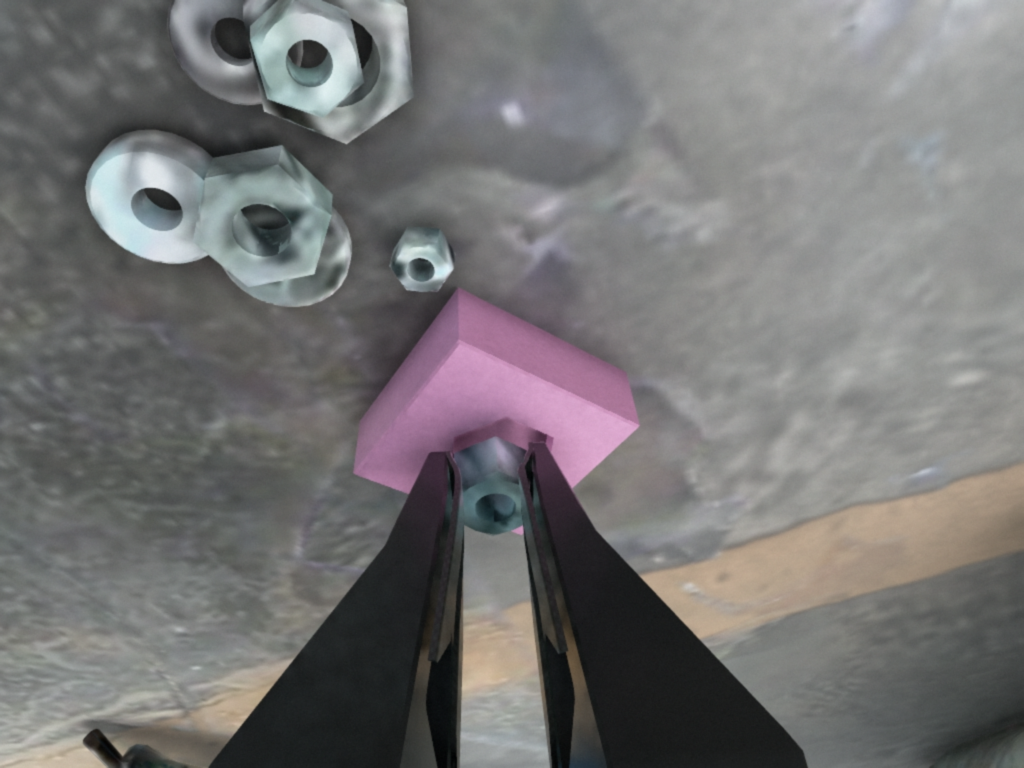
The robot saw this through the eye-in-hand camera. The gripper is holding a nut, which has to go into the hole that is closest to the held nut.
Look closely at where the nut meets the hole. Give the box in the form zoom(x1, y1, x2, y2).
zoom(390, 320, 600, 530)
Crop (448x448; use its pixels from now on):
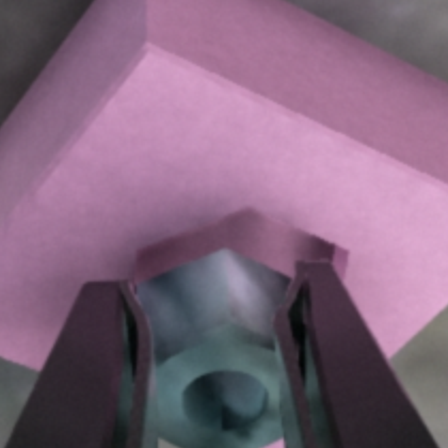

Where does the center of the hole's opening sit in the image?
(238, 293)

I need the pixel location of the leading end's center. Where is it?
(220, 314)

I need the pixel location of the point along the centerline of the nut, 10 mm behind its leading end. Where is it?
(224, 392)

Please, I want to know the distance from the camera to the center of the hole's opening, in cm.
15.6 cm

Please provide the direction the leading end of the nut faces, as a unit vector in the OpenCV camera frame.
[-0.06, -0.62, 0.78]

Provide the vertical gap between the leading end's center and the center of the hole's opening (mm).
2.6 mm

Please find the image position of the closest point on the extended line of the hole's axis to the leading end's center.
(239, 313)

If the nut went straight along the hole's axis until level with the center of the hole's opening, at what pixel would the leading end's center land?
(218, 293)

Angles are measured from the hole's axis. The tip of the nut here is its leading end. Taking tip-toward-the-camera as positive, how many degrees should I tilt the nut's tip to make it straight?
4 degrees
